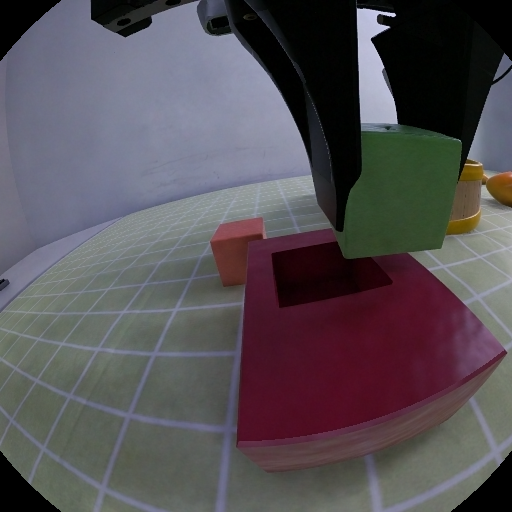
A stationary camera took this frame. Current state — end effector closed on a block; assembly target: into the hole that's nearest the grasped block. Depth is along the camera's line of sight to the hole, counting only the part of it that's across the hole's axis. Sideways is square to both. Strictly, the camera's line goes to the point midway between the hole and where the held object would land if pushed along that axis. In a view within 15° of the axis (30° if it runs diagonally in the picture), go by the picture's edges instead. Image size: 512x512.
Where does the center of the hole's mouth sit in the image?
(324, 265)

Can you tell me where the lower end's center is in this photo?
(378, 225)

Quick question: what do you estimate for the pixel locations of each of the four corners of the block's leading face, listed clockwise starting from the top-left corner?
(322, 208), (398, 204), (443, 249), (344, 259)

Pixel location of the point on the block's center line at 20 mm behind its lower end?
(383, 170)

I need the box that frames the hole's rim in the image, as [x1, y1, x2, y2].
[269, 238, 395, 308]

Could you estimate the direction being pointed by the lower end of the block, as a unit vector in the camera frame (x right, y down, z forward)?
[0.16, 0.81, 0.56]

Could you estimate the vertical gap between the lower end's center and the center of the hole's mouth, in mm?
13.4

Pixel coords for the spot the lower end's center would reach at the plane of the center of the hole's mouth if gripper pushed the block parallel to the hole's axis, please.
(377, 259)

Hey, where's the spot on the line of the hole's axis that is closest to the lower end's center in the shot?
(322, 231)

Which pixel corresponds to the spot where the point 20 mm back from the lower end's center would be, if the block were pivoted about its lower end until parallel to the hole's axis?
(377, 168)

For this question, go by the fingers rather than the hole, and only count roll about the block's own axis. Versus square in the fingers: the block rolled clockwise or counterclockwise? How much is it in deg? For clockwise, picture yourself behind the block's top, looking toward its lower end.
6.6° clockwise

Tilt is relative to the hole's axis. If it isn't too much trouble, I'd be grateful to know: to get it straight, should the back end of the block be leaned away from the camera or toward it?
Away

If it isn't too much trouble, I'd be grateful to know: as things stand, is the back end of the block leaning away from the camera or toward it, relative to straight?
Toward

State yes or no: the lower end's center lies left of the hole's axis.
No

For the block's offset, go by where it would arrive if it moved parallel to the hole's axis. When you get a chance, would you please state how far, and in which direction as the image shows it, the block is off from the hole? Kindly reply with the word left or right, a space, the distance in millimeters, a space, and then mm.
right 20.1 mm

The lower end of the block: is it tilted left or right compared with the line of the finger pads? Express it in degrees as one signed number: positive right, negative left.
+0.1

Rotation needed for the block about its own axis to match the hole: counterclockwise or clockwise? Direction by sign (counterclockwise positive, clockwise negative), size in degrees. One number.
+6.3

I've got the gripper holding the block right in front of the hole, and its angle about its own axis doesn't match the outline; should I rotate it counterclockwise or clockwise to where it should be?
Rotate it 6.3° counterclockwise.
